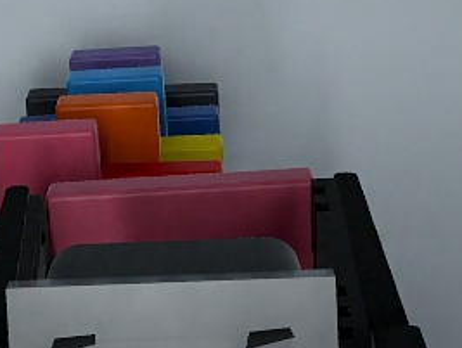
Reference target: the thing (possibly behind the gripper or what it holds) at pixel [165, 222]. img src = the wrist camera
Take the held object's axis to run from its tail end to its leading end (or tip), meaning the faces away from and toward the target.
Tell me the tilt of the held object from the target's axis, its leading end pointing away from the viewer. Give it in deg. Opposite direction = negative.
+4
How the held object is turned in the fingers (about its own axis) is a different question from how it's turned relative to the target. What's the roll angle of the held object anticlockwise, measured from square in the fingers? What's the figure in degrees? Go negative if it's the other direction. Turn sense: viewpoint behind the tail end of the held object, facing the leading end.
+1
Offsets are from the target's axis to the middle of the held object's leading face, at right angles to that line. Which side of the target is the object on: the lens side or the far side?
the lens side
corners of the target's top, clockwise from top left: [101, 175], [224, 171], [228, 268], [107, 271]
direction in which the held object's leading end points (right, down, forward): [0.04, -0.19, 0.98]
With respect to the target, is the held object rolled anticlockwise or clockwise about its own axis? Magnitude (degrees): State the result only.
anticlockwise, 2°
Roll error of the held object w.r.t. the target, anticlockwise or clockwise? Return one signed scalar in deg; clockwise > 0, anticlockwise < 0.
-2
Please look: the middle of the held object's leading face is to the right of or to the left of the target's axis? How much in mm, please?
right, 3.2 mm
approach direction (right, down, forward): [0.05, -0.26, 0.96]
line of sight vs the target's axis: 26°
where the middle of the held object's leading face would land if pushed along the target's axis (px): [184, 165]
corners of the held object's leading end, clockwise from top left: [48, 181], [311, 165], [317, 277], [59, 292]
